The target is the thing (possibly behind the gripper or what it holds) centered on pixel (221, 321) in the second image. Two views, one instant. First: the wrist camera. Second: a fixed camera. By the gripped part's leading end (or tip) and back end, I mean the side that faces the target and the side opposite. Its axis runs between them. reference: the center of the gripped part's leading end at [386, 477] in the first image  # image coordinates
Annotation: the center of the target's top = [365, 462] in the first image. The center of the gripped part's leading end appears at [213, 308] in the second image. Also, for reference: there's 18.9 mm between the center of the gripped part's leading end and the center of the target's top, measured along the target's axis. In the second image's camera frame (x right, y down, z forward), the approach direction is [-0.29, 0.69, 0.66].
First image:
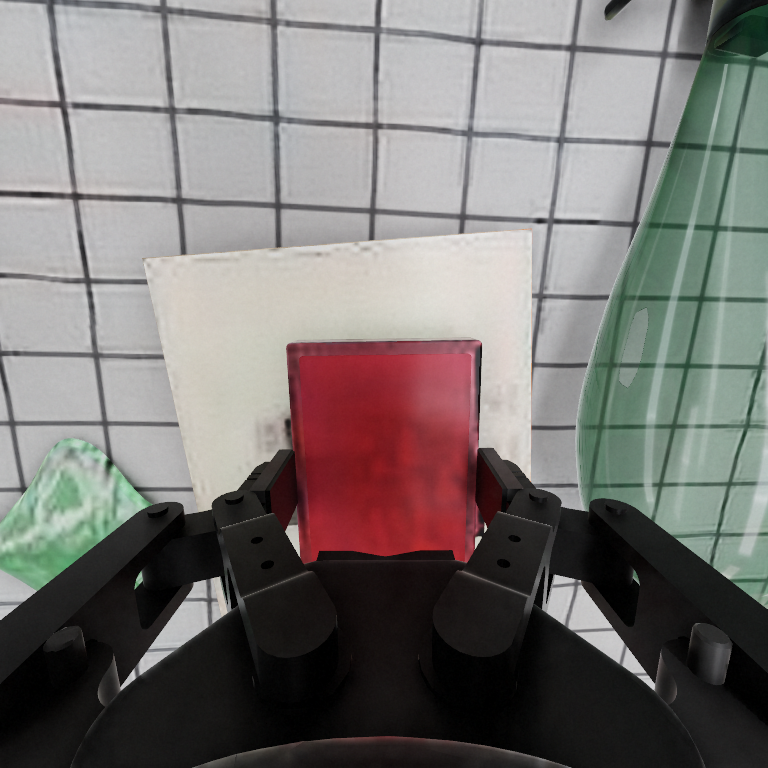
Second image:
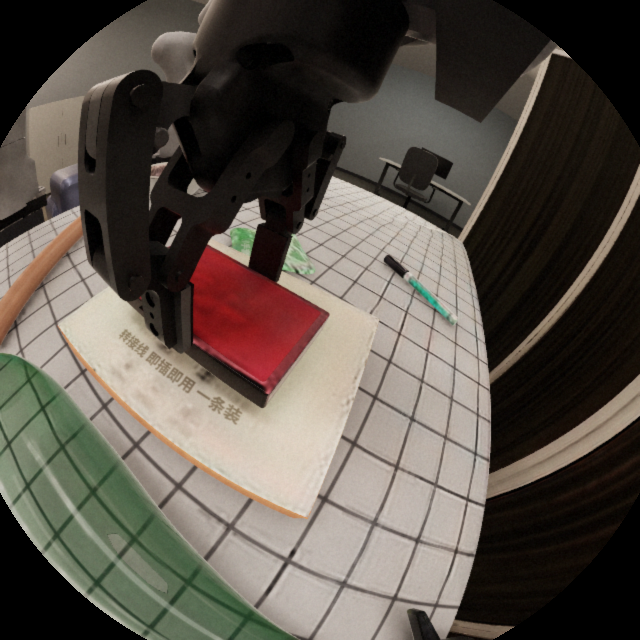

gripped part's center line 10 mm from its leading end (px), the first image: [386, 488]
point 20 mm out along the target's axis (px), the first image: [366, 482]
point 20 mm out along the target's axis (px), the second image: [222, 299]
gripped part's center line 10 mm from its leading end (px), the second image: [215, 295]
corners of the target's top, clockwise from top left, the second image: [56, 325], [197, 232], [380, 318], [309, 520]
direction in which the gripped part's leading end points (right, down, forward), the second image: [-0.33, 0.72, 0.61]
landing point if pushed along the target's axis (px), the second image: [214, 329]
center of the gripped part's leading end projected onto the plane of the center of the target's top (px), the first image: [383, 459]

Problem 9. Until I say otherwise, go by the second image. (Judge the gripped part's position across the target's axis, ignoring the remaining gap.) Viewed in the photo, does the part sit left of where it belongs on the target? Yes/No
Yes

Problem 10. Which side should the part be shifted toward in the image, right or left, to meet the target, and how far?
Right, 5 mm

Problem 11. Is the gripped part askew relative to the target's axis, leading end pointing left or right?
left

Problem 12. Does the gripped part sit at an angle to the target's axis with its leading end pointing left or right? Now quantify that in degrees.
left, 4°

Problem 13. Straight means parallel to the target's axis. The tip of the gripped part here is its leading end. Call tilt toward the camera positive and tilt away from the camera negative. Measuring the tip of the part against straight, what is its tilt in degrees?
+3°

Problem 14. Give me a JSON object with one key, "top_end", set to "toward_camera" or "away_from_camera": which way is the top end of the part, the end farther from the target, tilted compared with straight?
{"top_end": "away_from_camera"}

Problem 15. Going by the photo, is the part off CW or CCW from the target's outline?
It's off 4° CW.

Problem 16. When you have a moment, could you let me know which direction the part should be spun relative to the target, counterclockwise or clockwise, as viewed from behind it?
Counterclockwise

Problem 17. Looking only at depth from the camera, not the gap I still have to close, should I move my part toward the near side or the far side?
Toward the far side.
